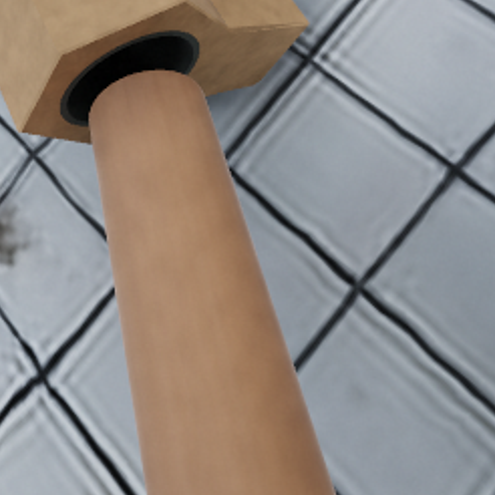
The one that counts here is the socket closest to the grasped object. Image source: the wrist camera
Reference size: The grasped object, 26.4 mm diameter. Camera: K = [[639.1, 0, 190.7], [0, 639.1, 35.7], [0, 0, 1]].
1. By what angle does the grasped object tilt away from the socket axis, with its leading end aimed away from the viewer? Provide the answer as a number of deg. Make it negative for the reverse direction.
17
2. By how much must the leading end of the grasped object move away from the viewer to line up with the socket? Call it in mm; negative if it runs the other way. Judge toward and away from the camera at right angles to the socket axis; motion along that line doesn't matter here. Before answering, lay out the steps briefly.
Leading end at (147, 109), socket at (132, 81)
Gap along the axis ≈ 6.9 mm
Pushed straight in, it lands at (134, 84)
Its miss has a component of 4.1 px away from the viewer
Scale that way ≈ 1.9 px/mm
Offset = 4.1 / 1.9 = 2.2 mm
Answer: -2.2
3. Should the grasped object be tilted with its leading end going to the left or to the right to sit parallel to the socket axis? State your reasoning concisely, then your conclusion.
Leading end at (147, 109)
50 mm back along its center line: (201, 333)
If it were straight, that would be at (264, 323)
The difference has a component of 57.3 px to the left
At about 5.65 px/mm, that's 57.3 / 5.65 = 10.1 mm
Its back end leans asin(10.1 / 50) = 12° that way, so its leading end points to the right
Answer: left
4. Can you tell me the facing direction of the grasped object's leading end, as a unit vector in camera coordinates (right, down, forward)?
[-0.23, -0.68, 0.69]
